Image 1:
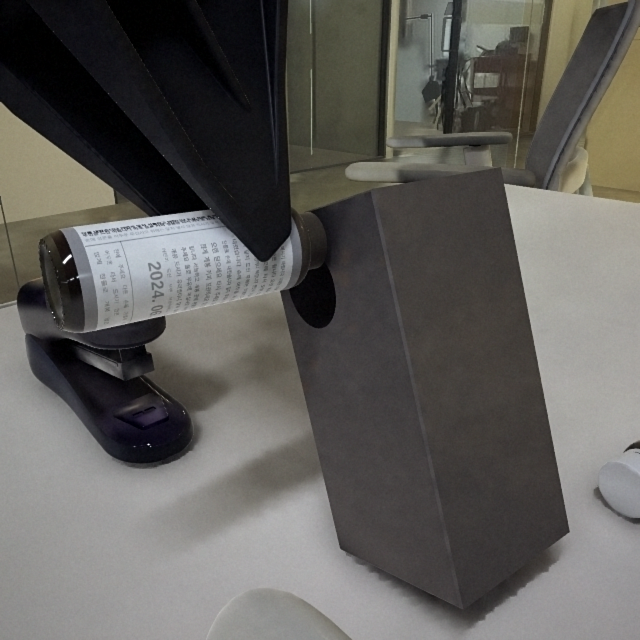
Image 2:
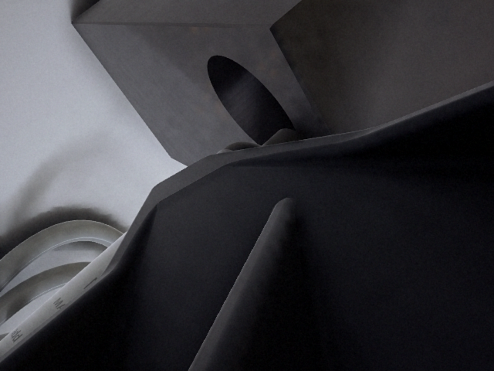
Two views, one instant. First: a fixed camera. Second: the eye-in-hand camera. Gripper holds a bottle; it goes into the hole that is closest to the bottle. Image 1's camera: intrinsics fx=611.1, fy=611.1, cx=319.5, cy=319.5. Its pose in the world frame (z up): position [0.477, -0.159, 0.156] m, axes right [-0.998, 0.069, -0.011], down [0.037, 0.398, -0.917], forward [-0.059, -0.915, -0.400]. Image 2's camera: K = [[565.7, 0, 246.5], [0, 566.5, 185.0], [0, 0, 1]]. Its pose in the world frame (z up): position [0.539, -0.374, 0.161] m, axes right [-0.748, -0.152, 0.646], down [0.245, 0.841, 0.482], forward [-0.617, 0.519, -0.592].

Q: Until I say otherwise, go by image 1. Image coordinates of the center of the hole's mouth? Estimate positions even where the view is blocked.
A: [310, 287]

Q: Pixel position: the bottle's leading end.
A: [311, 240]

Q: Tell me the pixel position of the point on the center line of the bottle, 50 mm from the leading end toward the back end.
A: [138, 270]

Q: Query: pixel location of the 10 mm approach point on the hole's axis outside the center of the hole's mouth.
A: [282, 295]

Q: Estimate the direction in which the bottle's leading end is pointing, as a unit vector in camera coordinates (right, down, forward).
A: [0.83, -0.21, 0.52]

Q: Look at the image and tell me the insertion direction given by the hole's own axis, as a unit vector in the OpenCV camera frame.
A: [0.81, -0.24, 0.54]

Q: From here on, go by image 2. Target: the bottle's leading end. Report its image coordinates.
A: [308, 164]

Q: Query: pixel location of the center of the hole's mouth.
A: [252, 110]

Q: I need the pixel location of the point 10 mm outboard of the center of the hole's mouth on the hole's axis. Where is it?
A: [214, 144]

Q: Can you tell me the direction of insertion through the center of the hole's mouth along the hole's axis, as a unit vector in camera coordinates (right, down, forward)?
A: [0.71, -0.66, 0.25]

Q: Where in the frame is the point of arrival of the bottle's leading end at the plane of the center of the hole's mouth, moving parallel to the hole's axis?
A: [315, 158]

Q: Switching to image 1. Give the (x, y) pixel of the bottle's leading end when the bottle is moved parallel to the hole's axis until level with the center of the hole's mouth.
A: [315, 239]

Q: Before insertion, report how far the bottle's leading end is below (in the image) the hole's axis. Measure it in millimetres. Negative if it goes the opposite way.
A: -13.4

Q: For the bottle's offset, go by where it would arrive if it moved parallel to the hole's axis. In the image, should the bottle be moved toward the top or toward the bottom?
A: Bottom

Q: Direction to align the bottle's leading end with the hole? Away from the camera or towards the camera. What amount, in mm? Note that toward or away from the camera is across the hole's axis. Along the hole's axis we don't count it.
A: Away, 8.8 mm

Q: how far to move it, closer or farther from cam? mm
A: farther, 8.8 mm

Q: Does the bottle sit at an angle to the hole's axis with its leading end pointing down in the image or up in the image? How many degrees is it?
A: Down, 2 degrees

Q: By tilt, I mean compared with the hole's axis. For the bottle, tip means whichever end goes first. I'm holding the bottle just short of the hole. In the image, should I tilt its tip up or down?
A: Up

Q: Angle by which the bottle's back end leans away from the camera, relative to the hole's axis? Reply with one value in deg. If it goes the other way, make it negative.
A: 1

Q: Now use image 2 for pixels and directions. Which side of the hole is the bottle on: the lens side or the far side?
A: the lens side

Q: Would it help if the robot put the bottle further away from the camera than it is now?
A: Yes
